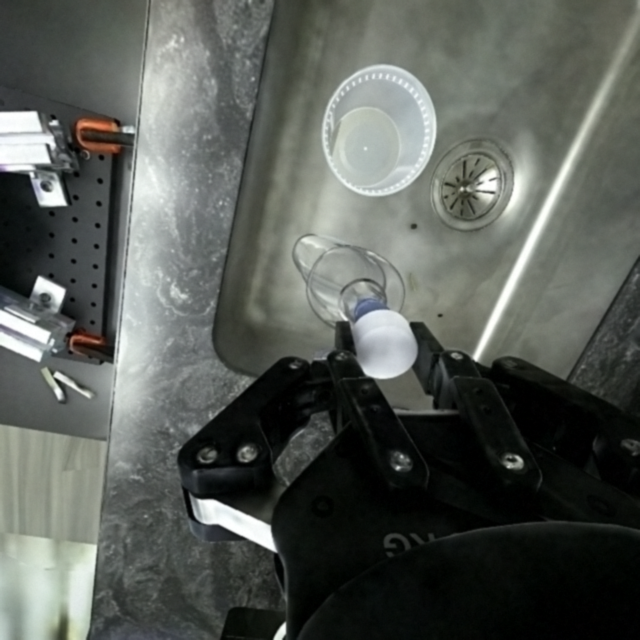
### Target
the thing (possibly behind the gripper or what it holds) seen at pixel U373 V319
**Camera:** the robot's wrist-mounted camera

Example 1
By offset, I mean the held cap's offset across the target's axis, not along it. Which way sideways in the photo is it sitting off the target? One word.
right
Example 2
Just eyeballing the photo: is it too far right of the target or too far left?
It's too far right.
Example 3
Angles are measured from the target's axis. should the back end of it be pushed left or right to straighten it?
right
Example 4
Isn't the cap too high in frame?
No
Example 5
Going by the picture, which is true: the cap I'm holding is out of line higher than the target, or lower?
lower
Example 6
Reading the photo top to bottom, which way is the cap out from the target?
Toward the bottom
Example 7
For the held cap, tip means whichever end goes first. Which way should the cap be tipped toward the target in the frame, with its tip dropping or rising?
dropping
